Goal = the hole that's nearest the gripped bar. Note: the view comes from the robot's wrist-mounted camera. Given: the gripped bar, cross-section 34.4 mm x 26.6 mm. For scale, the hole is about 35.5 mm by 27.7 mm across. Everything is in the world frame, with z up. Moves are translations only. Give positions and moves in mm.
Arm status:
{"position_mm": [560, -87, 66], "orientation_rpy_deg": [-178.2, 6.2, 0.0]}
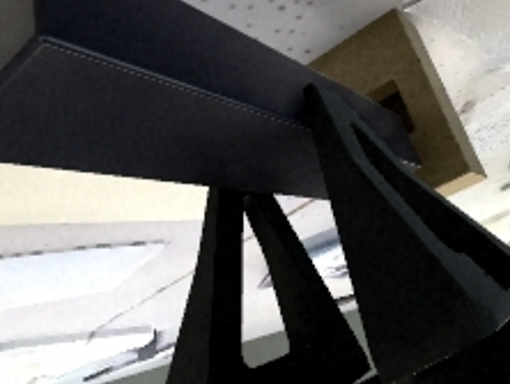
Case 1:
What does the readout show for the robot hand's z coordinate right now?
66
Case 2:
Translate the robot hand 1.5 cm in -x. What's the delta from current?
[-15, 0, 0]
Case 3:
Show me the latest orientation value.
[-178.2, 6.2, 0.0]
